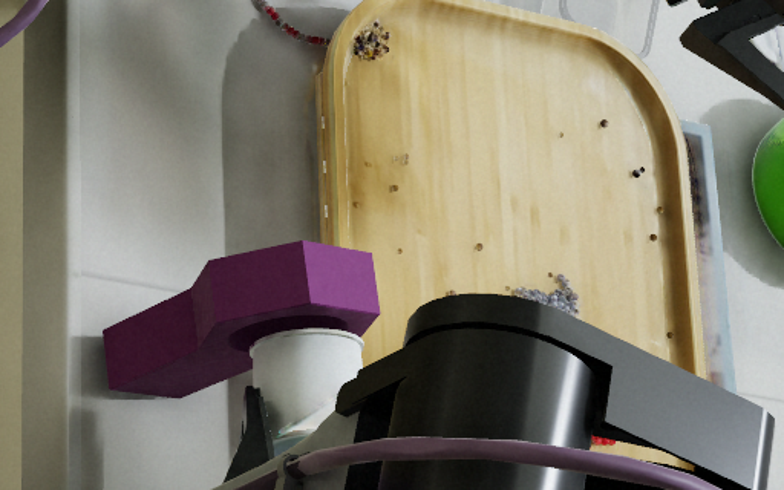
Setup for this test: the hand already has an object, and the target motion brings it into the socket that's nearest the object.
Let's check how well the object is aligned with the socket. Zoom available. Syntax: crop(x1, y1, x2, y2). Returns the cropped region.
crop(160, 210, 440, 490)
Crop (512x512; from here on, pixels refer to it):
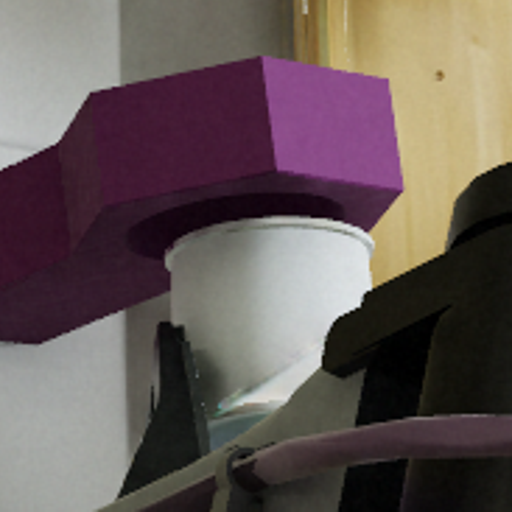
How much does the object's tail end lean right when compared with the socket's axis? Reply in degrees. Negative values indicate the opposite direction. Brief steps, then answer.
Leading end at (268, 248)
30 mm back along its center line: (275, 372)
If it were straight, that would be at (285, 372)
The difference has a component of 9.2 px left
At about 4.31 px/mm, that's 9.2 / 4.31 = 2.1 mm
Its tail end leans asin(2.1 / 30) = 4° that way, so its leading end points right
Answer: -4
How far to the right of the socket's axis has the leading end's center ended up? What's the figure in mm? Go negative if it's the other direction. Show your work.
Leading end at (268, 248), socket at (234, 227)
Gap along the axis ≈ 3.2 mm
Pushed straight in, it lands at (267, 235)
Its miss has a component of 30.9 px right
Scale that way ≈ 4.3 px/mm
Offset = 30.9 / 4.3 = 7.2 mm
Answer: +7.2
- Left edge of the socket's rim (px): (122, 242)
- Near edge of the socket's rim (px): (230, 195)
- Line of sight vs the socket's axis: 74°
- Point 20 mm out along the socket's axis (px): (245, 309)
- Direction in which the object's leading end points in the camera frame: [-0.06, -0.94, 0.33]
